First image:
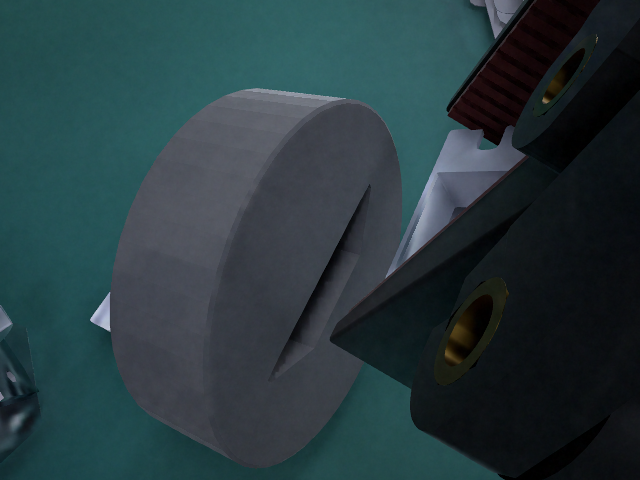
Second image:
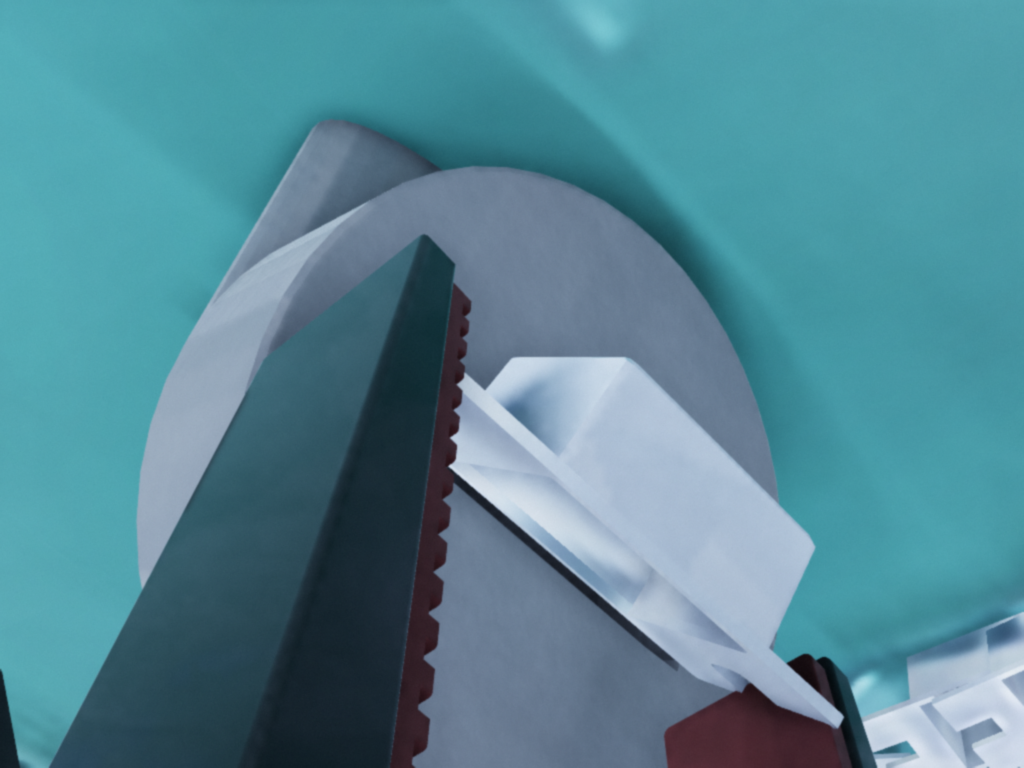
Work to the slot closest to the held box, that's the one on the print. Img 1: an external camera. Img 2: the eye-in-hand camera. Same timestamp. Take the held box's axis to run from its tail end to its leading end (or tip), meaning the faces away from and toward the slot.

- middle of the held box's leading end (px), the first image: (419, 237)
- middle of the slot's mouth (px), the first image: (330, 286)
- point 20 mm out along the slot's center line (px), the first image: (398, 307)
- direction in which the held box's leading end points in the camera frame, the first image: [-0.79, -0.09, 0.61]
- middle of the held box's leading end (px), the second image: (563, 492)
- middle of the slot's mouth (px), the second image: (560, 509)
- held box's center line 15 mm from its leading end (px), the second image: (643, 499)
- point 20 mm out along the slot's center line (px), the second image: (664, 493)
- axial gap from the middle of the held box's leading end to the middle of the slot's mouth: 21.5 mm
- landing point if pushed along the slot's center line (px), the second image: (453, 510)
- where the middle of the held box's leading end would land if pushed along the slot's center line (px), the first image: (344, 219)
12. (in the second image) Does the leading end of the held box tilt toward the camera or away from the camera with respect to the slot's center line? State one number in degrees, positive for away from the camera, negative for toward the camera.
9
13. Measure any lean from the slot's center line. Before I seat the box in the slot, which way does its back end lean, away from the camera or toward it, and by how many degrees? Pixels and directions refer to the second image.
Toward the camera, by 9 degrees.
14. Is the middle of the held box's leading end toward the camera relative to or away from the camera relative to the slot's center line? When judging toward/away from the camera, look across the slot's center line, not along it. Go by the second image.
toward
